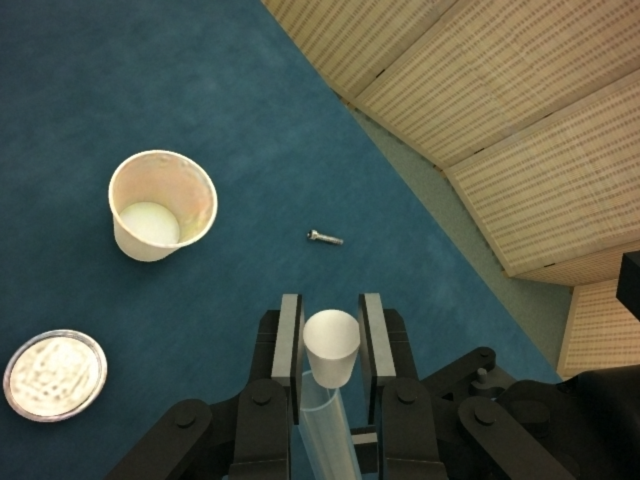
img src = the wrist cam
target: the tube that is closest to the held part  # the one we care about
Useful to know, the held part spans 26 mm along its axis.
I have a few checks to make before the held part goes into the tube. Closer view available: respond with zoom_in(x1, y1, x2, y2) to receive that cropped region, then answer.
zoom_in(250, 320, 390, 460)
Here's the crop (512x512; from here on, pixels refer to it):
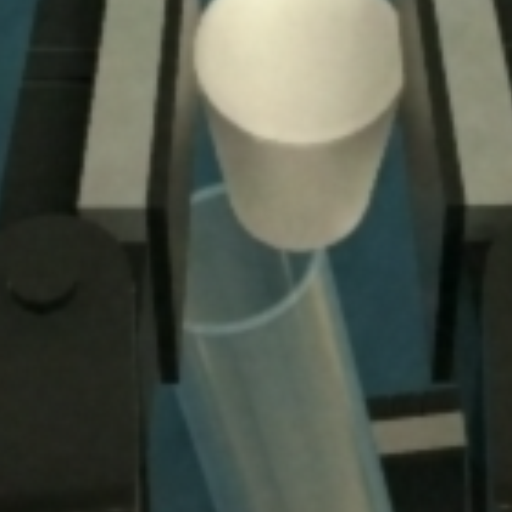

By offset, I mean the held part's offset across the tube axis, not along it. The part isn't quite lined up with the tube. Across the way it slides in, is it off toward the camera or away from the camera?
toward

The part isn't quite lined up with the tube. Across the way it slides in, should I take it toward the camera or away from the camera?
away

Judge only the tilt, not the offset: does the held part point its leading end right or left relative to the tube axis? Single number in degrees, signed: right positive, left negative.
-7

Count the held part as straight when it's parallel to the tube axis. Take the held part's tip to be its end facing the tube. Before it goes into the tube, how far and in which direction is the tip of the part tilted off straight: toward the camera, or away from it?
16° away from the camera

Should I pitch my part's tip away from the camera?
No.

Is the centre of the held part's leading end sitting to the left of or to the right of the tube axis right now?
Right

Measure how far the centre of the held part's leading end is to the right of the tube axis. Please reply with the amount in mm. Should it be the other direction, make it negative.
9
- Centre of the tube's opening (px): (229, 249)
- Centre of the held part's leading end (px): (298, 187)
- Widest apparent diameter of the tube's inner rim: 169 px
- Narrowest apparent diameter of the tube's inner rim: 127 px
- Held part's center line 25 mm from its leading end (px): (300, 53)
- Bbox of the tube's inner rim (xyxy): [147, 185, 311, 320]
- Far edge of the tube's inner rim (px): (214, 189)
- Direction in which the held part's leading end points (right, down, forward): [0.01, 0.73, 0.68]
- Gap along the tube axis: 8 mm
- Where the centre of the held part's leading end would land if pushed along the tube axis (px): (312, 242)
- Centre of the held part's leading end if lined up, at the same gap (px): (213, 195)
